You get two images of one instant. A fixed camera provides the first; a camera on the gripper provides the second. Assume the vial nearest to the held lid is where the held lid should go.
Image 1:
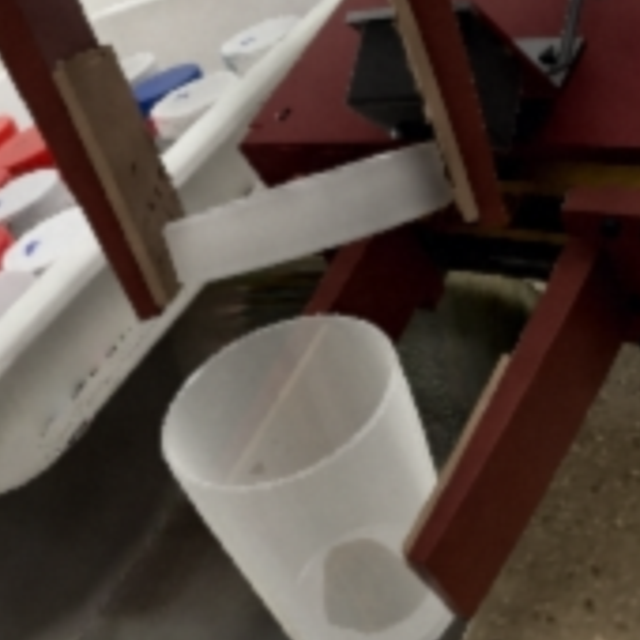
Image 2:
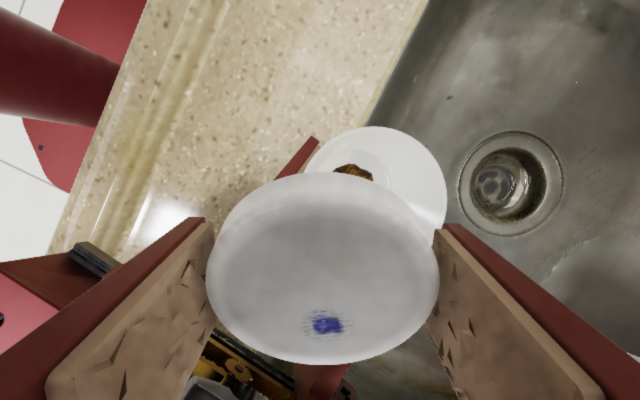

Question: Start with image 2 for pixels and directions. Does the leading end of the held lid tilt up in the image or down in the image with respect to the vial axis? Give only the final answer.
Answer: Up
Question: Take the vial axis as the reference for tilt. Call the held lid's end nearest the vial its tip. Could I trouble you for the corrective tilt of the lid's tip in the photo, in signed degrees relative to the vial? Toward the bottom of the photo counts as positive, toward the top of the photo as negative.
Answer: +24°
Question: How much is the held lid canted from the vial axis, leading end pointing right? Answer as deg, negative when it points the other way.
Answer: 0
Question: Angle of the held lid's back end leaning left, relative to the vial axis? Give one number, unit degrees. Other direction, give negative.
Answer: 0
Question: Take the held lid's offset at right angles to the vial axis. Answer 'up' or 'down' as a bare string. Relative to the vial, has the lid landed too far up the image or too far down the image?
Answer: down
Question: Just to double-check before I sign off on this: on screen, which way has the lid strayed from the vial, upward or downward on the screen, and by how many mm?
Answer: Downward, 10.7 mm
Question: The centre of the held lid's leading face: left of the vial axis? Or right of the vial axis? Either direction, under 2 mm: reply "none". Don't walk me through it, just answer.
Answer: Left
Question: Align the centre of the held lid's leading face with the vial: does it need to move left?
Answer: No
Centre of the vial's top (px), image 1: (274, 393)
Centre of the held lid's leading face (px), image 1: (317, 238)
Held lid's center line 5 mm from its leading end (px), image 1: (306, 206)
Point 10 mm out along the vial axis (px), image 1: (250, 344)
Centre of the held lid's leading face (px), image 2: (322, 264)
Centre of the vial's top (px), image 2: (372, 202)
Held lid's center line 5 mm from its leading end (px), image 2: (322, 282)
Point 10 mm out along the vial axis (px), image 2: (380, 208)
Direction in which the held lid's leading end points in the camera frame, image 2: [0.01, -0.51, 0.86]
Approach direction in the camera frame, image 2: [0.00, -0.12, 0.99]
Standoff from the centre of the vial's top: 18.2 mm
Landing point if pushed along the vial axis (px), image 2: (321, 242)
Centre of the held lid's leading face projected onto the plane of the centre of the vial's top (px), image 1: (355, 331)
